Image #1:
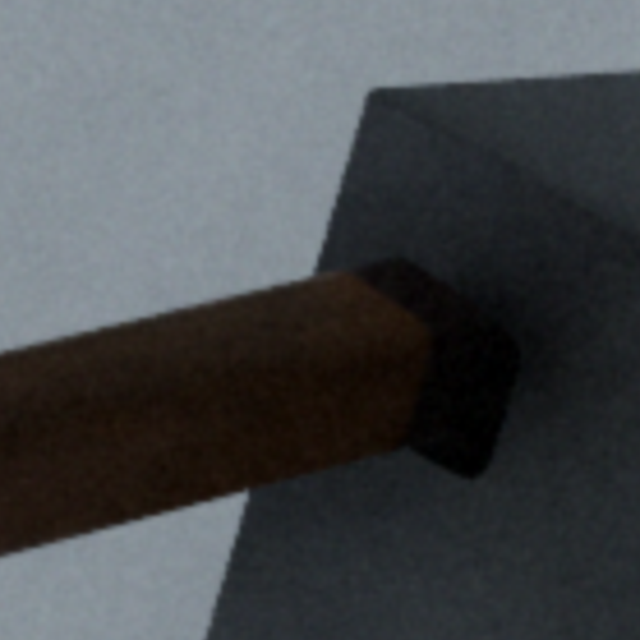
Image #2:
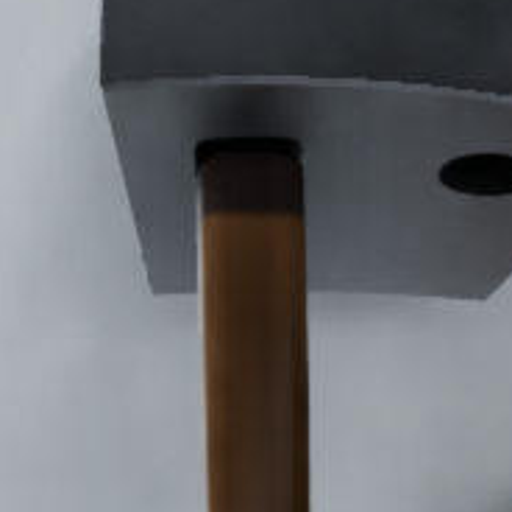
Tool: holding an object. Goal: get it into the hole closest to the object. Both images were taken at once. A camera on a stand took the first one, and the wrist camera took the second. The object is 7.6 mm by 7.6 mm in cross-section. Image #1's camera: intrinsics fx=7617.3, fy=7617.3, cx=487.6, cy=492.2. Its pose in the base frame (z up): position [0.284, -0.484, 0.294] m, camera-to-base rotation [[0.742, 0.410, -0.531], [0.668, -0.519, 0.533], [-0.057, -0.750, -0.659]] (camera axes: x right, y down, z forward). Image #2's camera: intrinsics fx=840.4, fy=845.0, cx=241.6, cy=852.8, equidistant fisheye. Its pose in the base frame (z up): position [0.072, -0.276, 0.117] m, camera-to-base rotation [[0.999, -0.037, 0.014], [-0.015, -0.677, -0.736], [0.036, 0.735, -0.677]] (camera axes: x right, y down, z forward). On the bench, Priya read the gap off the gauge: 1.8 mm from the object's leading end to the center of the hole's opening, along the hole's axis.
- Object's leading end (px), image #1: x=433, y=343
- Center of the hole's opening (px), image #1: x=444, y=382
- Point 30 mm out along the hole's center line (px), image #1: x=57, y=427
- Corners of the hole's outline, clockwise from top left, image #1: x=407, y=276, x=528, y=341, x=482, y=489, x=363, y=423
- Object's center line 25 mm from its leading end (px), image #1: x=95, y=430
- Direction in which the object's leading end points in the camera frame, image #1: [0.64, -0.18, 0.74]
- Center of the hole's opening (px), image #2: x=247, y=161
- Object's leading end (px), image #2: x=248, y=167
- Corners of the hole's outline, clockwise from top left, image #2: x=193, y=138, x=305, y=137, x=296, y=183, x=196, y=184
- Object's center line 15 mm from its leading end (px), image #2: x=252, y=347
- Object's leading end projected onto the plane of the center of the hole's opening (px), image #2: x=247, y=148
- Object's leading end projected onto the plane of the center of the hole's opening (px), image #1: x=456, y=340
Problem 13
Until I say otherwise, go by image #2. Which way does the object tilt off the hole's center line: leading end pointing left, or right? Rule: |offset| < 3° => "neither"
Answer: neither
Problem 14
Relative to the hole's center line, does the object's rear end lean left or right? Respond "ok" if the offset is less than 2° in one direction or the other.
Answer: ok
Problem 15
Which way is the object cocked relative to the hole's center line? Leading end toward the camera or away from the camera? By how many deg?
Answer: Toward, 6.5°
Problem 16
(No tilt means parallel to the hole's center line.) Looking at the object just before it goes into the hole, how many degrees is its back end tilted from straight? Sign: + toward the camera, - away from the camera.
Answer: -6.5°
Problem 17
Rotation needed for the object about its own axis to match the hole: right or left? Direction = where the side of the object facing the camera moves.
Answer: Left
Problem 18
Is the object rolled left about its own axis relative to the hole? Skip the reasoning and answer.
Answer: No
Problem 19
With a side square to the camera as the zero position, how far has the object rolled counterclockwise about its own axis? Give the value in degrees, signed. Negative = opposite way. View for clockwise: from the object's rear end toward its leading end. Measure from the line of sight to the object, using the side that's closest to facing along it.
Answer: -7.1
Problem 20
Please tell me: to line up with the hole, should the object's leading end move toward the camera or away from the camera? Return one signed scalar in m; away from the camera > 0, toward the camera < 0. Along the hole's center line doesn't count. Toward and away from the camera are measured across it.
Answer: 0.0023
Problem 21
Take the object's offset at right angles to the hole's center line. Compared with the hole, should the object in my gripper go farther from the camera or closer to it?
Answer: It should go farther from the camera.
